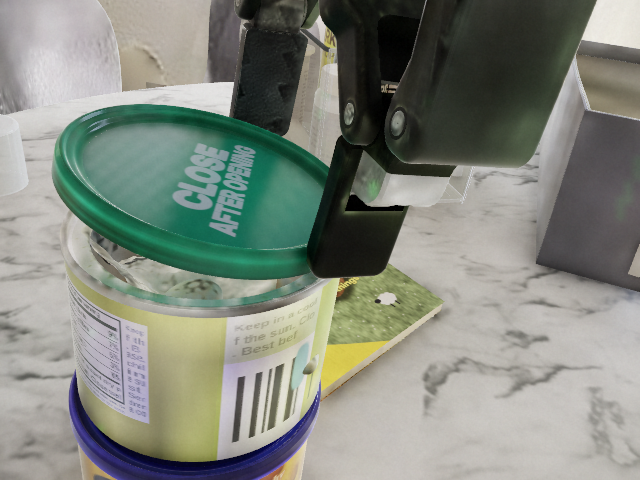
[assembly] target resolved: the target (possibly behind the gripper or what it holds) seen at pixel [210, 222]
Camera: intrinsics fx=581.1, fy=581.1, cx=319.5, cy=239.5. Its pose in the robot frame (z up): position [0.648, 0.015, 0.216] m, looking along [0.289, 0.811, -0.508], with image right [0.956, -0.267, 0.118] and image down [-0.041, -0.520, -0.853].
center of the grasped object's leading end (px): (211, 189)
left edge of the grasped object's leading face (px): (55, 156)
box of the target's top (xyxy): [58, 165, 348, 307]
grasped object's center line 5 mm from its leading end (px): (215, 175)
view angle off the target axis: 60°
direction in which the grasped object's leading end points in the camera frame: [-0.31, 0.82, 0.48]
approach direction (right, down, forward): [-0.12, 0.85, 0.51]
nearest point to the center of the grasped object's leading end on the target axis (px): (211, 191)
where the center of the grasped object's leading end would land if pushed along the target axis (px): (211, 220)
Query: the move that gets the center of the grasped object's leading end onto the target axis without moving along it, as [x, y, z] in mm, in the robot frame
[-0.2, -1.3, 0.0]
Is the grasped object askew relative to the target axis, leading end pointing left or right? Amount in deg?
11° left
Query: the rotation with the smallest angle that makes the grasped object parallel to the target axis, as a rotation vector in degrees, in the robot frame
[-3, -11, 0]
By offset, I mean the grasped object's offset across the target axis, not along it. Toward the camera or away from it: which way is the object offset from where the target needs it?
Away
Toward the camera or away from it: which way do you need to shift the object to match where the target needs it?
Toward
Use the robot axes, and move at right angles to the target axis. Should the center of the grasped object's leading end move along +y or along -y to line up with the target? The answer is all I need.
-y
